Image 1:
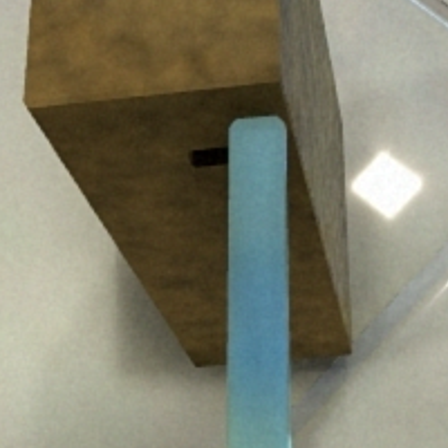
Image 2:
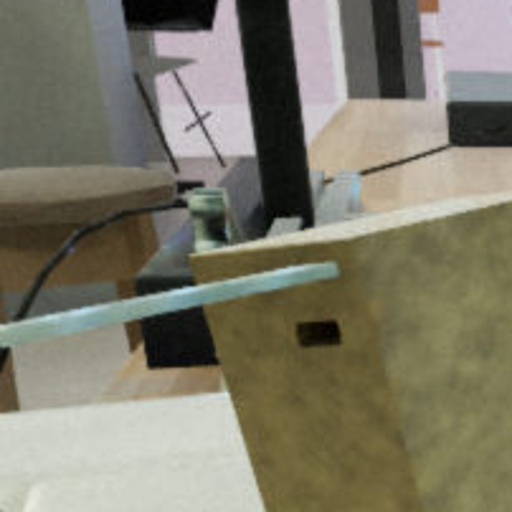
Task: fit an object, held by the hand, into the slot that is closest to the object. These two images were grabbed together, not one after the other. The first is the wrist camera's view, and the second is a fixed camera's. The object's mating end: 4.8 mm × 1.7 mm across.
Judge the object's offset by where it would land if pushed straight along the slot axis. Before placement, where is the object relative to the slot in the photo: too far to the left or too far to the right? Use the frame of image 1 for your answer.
It's too far to the right.

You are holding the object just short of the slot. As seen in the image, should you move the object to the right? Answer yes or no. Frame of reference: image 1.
No

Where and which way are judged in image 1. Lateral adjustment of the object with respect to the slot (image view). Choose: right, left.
Left

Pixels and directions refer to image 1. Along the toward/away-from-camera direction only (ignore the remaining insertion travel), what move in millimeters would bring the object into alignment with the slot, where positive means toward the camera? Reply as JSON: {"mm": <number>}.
{"mm": -7}

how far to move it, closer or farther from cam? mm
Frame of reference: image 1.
farther, 7 mm

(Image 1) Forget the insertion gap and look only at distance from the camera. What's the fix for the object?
Move it away from the camera.
